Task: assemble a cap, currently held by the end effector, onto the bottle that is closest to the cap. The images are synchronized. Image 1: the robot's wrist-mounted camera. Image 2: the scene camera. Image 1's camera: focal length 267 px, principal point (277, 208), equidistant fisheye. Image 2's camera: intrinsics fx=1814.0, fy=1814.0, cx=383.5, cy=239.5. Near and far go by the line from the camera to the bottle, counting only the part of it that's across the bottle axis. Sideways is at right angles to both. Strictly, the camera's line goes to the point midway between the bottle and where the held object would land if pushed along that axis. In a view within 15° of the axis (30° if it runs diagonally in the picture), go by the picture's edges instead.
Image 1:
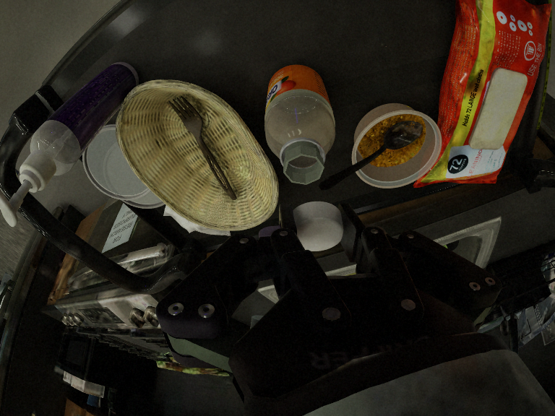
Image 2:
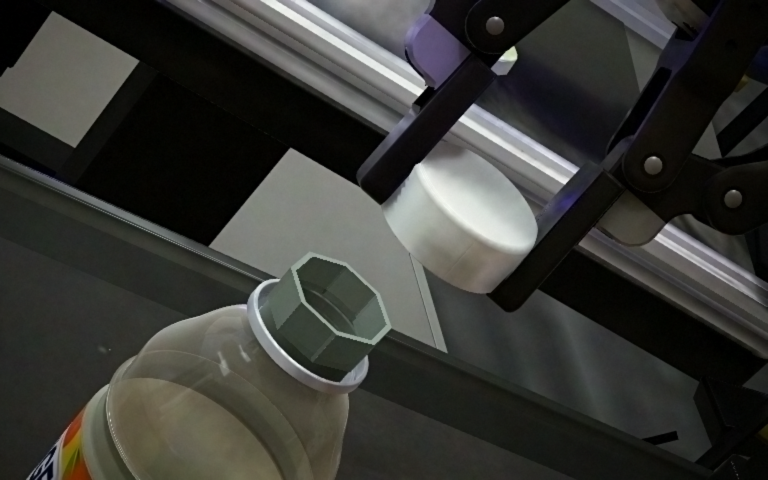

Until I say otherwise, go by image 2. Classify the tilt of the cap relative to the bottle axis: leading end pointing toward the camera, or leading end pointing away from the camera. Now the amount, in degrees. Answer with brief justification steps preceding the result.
Leading end at (442, 236)
10 mm back along its center line: (469, 205)
If it were straight, that would be at (469, 206)
The difference has a component of 0.3 px away from the camera
At about 2.03 px/mm, that's 0.3 / 2.03 = 0.1 mm
Its tail end leans asin(0.1 / 10) = 1° that way, so its leading end points toward the camera
=> Toward, 1 degree
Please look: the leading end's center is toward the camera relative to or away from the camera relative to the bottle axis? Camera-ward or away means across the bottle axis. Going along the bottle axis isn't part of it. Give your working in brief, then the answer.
Image 2: leading end at (442, 236), bottle at (342, 297)
Image 1: leading end at (315, 219), bottle at (303, 170)
Let g be the gap along the axis, d the offset away from image 2's camera, and s the offset to the right in image 2
s ≈ 7.3 mm
In image 2 it looks 24.9 mm out along the axis: 0.86 g + 0.52 d - 0.01 s = 24.9
In image 1 it looks 31.7 mm out along the axis: 0.66 g - 0.72 d + 0.23 s = 31.7
Solving: g = 34.9 mm, d = -9.7 mm
=> Toward
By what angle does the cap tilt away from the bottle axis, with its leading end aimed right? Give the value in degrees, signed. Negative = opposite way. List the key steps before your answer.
Leading end at (442, 236)
10 mm back along its center line: (469, 205)
If it were straight, that would be at (469, 206)
The difference has a component of 0.9 px left
At about 4.57 px/mm, that's 0.9 / 4.57 = 0.2 mm
Its tail end leans asin(0.2 / 10) = 1° that way, so its leading end points right
=> 1
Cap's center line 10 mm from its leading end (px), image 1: (316, 231)
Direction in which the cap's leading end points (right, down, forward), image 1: [0.02, -0.74, 0.67]
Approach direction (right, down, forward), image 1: [0.00, -0.75, 0.66]
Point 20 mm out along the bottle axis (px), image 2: (392, 242)
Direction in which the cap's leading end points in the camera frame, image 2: [-0.58, 0.67, 0.47]
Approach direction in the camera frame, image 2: [-0.59, 0.65, 0.48]
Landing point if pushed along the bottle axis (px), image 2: (350, 334)
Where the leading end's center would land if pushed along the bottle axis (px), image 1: (310, 181)
